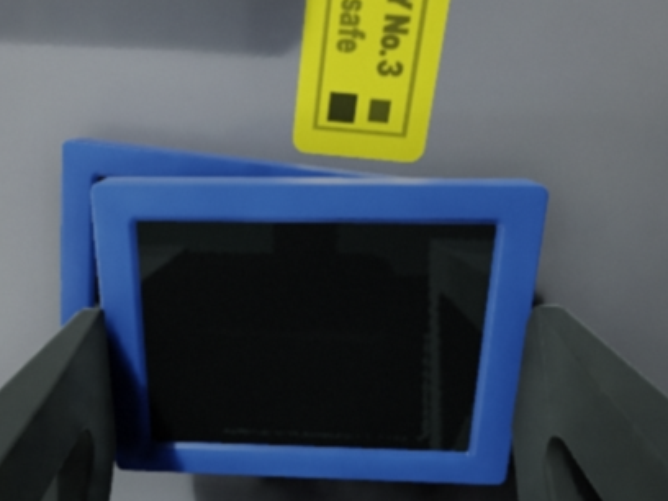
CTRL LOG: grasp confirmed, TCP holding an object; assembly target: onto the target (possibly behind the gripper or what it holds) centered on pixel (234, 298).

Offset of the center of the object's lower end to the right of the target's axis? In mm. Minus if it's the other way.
+11.3
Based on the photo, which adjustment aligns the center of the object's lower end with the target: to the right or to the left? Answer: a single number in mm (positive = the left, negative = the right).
+11.3
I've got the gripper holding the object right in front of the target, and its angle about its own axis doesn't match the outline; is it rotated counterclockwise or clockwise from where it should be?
It's rotated 6.7° counterclockwise from where it should be.
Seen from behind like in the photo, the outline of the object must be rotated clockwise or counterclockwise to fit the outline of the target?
clockwise
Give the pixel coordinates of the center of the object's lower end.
(309, 327)
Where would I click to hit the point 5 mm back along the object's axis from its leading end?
(309, 341)
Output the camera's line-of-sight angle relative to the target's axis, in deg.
20.0°
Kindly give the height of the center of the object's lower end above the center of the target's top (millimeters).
8.4 mm
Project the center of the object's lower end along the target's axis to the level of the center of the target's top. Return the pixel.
(309, 306)
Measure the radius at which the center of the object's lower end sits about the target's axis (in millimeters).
11.3 mm
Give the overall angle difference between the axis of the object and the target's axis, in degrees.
0.8°
